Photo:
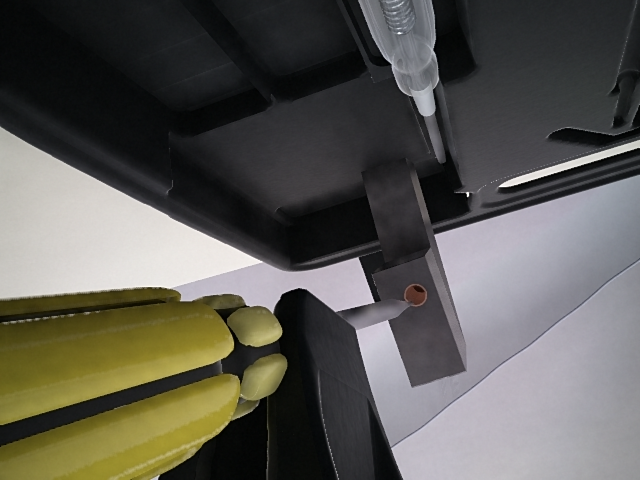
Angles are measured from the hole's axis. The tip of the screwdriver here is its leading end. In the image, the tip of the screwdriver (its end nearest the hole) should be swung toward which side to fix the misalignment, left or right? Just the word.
left
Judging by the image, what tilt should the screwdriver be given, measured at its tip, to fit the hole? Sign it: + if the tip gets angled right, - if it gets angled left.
-11°
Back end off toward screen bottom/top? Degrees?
Toward screen top, 4°
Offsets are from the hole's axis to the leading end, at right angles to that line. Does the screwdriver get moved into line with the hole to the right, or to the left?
right
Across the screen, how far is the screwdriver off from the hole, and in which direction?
2.5 mm to the left
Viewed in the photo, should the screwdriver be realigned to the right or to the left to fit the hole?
Right
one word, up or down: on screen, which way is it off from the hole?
down
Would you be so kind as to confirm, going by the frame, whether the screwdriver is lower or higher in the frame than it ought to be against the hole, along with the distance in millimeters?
Lower, 1.9 mm
